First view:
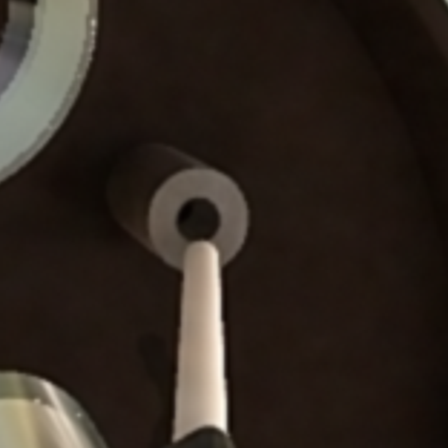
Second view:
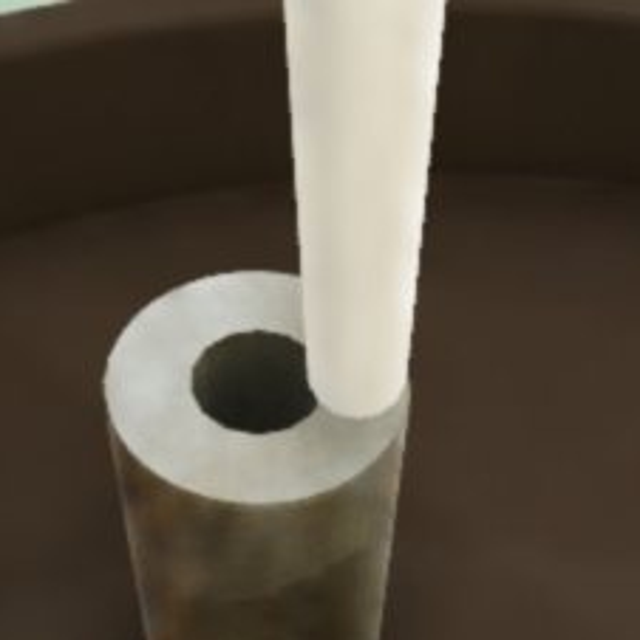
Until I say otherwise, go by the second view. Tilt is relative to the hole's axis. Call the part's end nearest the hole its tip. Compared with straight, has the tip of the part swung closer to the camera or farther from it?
farther
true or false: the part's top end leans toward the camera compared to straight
true
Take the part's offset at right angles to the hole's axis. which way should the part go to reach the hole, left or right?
left
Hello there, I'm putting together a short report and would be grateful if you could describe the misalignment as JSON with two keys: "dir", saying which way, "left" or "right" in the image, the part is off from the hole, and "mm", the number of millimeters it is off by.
{"dir": "right", "mm": 8.0}
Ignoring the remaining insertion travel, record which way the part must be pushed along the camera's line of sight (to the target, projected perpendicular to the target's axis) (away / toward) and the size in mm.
Away, 1.5 mm
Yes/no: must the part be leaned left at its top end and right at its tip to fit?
no
